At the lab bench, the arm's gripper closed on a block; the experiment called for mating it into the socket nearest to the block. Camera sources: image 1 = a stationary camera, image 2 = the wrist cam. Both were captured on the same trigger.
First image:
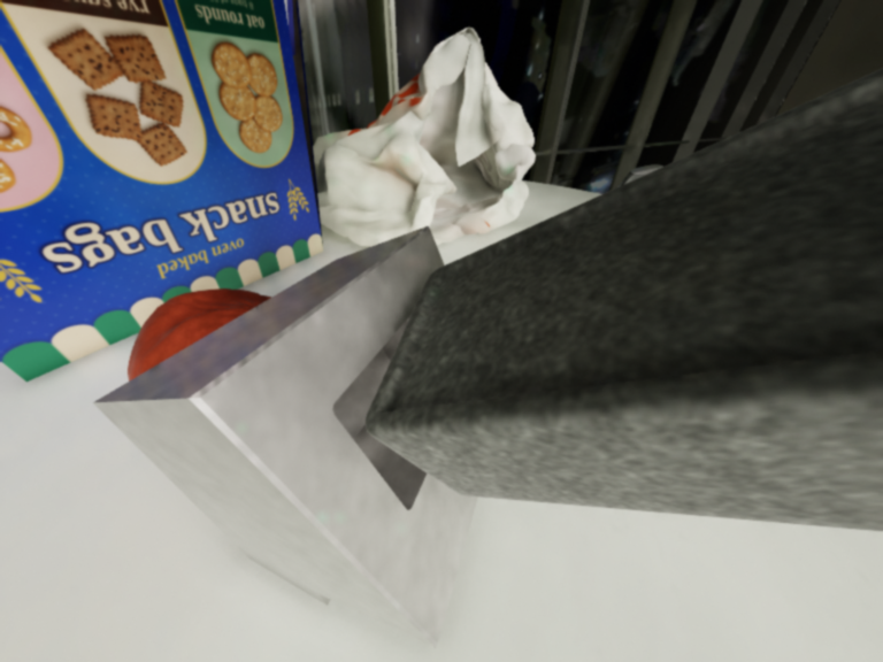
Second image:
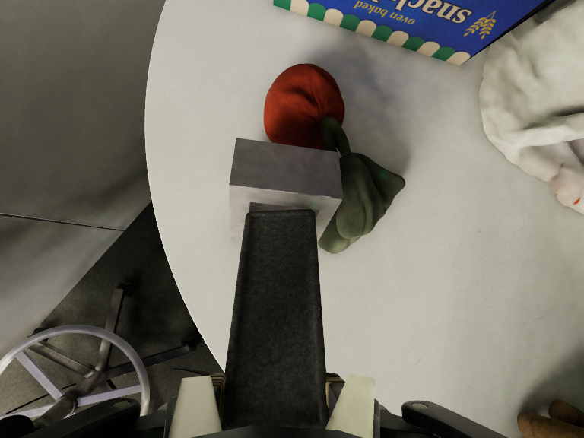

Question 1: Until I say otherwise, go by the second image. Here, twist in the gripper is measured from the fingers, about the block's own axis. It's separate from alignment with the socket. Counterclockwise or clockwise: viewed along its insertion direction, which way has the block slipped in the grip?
It has slipped counterclockwise in the grip.
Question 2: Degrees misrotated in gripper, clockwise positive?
-6°
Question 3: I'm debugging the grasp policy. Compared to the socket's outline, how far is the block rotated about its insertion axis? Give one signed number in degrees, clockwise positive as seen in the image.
-14°
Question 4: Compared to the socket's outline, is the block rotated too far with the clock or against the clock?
against
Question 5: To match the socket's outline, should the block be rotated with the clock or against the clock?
with
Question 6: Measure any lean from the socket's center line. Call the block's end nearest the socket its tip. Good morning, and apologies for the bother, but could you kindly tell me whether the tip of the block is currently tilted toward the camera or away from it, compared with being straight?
Away
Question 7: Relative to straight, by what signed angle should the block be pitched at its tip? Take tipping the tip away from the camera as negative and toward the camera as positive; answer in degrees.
+8°
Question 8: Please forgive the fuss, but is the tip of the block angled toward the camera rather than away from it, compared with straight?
No
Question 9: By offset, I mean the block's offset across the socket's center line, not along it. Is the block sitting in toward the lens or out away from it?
in
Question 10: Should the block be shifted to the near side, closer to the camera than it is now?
No
